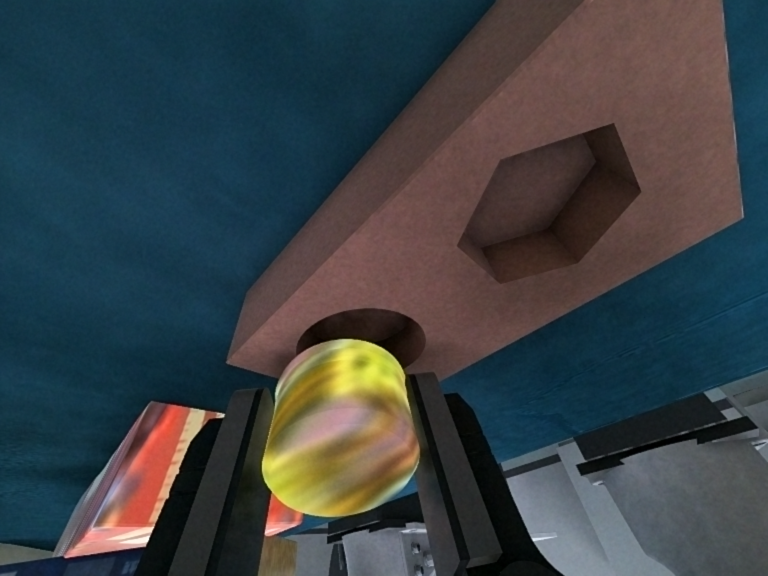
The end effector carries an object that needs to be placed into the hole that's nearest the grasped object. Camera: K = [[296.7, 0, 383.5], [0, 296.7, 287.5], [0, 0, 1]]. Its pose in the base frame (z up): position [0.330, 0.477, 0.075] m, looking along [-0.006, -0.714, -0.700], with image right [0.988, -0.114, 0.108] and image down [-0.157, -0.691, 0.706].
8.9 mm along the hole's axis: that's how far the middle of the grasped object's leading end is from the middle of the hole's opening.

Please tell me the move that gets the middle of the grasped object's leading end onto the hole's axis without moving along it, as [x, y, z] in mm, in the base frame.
[6.7, 4.4, 0.0]
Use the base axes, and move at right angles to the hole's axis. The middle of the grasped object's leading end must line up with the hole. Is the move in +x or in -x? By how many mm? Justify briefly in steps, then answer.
Move right ≈ 5.9 mm, along [0.99, -0.17, 0.00]
Move away from the camera ≈ -5.5 mm, along [-0.17, -0.99, 0.00]
x: 5.9 × 0.99 + -5.5 × -0.17 = 6.8 mm
Final answer: +x, 6.8 mm
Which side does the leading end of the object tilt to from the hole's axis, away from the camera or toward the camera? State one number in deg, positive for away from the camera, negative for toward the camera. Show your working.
If it were straight, the object would be seen about 64° from end-on
It's seen about 43° from end-on
Its rear end leans 64 - 43 = 21° toward the camera, so its leading end points away from the camera
Final answer: 21
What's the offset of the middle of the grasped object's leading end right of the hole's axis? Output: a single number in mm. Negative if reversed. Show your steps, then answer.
Leading end at [342, 390], hole at [361, 350]
Gap along the axis ≈ 8.9 mm
Pushed straight in, it lands at [342, 362]
Its miss has a component of 20.3 px left
Scale that way ≈ 3.46 px/mm
Offset = 20.3 / 3.46 = 5.9 mm
Final answer: -5.9
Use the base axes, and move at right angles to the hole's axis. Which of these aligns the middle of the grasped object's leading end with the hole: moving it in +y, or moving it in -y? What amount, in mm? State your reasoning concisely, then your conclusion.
Move right ≈ 5.9 mm, along [0.99, -0.17, 0.00]
Move away from the camera ≈ -5.5 mm, along [-0.17, -0.99, 0.00]
y: 5.9 × -0.17 + -5.5 × -0.99 = 4.4 mm
Final answer: +y, 4.4 mm
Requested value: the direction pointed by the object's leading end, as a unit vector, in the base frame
[-0.06, -0.34, -0.94]
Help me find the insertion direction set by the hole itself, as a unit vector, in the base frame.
[0.00, 0.00, -1.00]
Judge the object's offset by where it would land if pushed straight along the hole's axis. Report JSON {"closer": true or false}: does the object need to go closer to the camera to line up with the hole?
{"closer": true}
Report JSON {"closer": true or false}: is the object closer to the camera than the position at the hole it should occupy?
{"closer": false}
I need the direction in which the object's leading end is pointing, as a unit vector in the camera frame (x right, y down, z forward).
[-0.13, -0.41, 0.90]
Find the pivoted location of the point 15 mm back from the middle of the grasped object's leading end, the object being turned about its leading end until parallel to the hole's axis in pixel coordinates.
[342, 449]
